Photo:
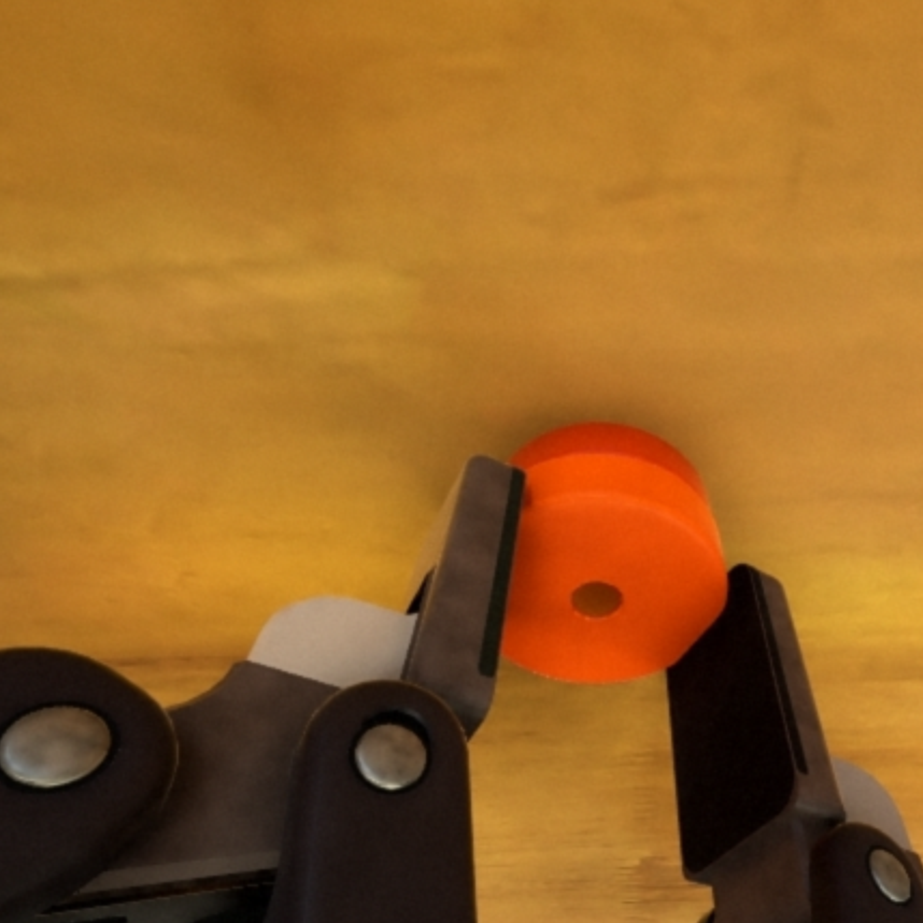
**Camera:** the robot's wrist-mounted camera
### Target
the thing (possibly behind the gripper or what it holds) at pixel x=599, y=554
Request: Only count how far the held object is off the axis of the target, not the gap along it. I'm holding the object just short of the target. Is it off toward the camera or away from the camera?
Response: It's off toward the camera.
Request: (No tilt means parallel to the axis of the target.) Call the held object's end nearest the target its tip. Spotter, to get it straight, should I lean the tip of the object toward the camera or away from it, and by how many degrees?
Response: Away from the camera, 3°
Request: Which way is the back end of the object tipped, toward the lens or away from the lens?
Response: Away from the lens
